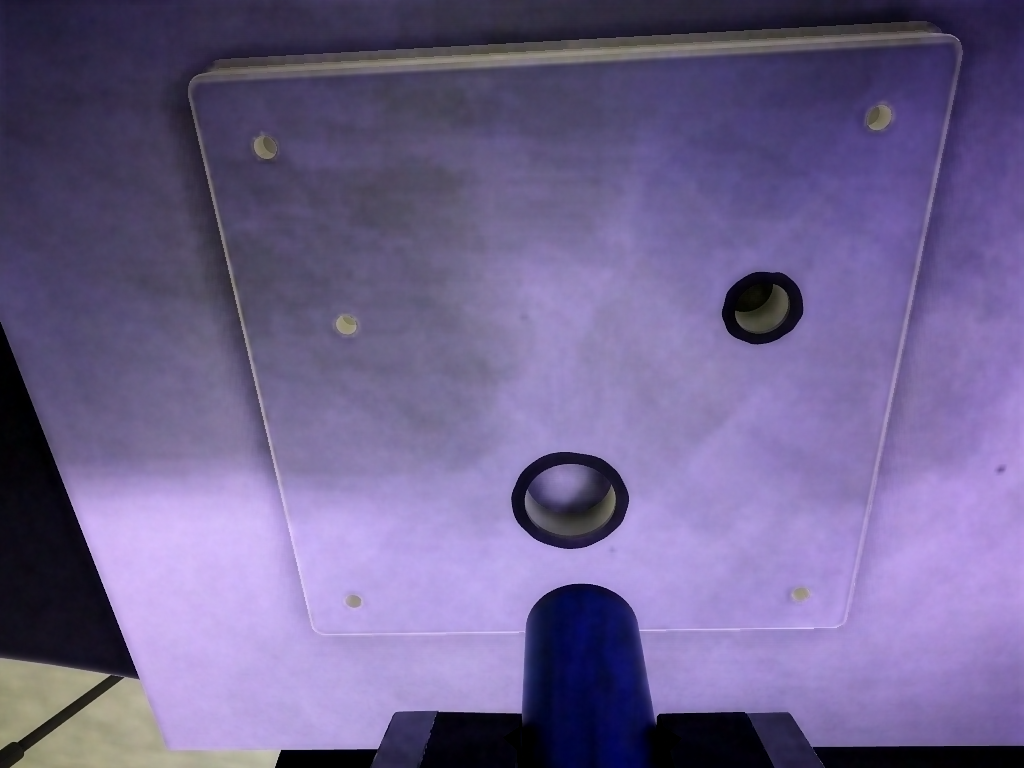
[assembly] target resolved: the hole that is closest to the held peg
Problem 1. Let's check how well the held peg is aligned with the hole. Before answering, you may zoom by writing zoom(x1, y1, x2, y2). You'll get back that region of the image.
zoom(150, 248, 670, 768)
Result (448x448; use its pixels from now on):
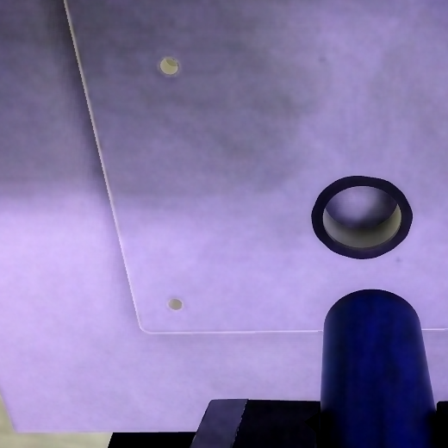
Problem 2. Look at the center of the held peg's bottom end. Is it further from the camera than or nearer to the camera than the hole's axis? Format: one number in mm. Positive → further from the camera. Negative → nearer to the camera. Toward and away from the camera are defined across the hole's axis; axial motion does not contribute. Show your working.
Leading end at (372, 328), hole at (362, 219)
Gap along the axis ≈ 34.9 mm
Pushed straight in, it lands at (363, 207)
Its miss has a component of 11.2 px nearer to the camera
Scale that way ≈ 3.79 px/mm
Offset = 11.2 / 3.79 = 3.0 mm
Answer: -3.0
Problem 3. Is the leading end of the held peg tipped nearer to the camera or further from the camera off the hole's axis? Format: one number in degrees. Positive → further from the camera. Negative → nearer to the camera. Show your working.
Leading end at (372, 328)
20 mm back along its center line: (377, 422)
If it were straight, that would be at (379, 435)
The difference has a component of 12.5 px nearer to the camera
At about 4.85 px/mm, that's 12.5 / 4.85 = 2.6 mm
Its rear end leans asin(2.6 / 20) = 7° that way, so its leading end points further from the camera
Answer: 7
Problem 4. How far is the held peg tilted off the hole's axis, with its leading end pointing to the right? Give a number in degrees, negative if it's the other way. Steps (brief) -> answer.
Leading end at (372, 328)
20 mm back along its center line: (377, 422)
If it were straight, that would be at (379, 435)
The difference has a component of 1.4 px to the left
At about 7.24 px/mm, that's 1.4 / 7.24 = 0.2 mm
Its rear end leans asin(0.2 / 20) = 1° that way, so its leading end points to the right
Answer: 1
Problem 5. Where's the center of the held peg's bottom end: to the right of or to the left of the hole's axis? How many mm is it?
0.5 mm right
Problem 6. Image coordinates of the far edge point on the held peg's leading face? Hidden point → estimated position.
(374, 367)
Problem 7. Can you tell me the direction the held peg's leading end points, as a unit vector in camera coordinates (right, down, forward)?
[0.05, -0.33, 0.94]
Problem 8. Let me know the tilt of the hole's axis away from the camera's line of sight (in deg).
36
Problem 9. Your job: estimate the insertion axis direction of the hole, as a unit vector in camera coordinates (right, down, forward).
[0.03, -0.45, 0.89]
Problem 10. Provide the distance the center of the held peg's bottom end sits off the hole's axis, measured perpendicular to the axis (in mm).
3.0
